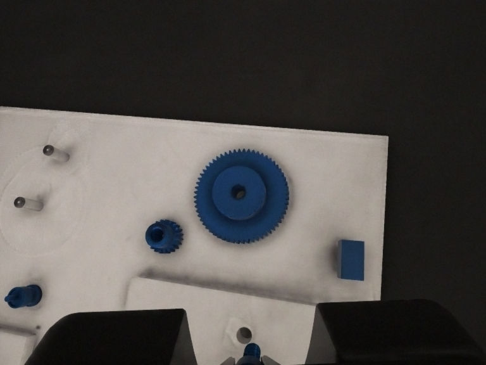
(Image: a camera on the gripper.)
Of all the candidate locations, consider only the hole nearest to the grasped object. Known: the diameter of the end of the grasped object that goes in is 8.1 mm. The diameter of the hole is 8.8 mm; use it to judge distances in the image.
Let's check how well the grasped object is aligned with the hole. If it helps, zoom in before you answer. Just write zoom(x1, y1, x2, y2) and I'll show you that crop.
zoom(210, 265, 310, 365)
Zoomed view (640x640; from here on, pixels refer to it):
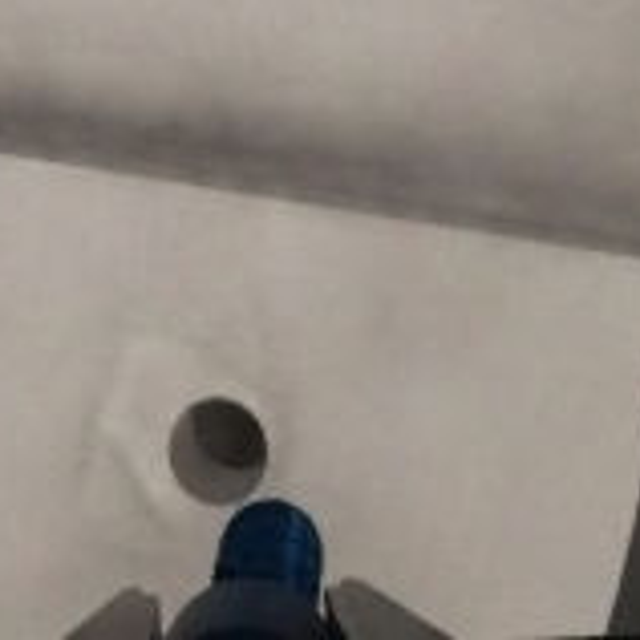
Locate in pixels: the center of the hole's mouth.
(217, 451)
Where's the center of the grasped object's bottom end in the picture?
(271, 549)
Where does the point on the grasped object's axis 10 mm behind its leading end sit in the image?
(262, 605)
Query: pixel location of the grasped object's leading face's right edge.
(324, 550)
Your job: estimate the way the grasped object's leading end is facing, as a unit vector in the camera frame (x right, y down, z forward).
[0.10, 0.09, 0.99]
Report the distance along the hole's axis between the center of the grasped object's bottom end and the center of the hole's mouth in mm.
Hard to tell from nearly end-on: about 13 to 35 mm. A look from the side would settle it.
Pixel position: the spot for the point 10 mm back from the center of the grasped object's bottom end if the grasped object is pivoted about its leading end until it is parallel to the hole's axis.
(256, 585)
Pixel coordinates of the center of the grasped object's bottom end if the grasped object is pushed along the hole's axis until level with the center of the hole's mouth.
(300, 478)
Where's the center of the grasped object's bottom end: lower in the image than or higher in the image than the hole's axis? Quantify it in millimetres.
lower, 2 mm
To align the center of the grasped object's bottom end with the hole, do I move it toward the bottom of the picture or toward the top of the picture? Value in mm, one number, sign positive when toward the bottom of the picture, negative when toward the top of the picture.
-2
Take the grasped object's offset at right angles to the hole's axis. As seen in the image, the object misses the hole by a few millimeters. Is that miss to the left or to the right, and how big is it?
To the right, 8 mm
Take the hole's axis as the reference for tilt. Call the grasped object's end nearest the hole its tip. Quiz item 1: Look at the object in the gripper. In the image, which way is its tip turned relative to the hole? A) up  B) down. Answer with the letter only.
A
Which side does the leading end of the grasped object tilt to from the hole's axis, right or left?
left
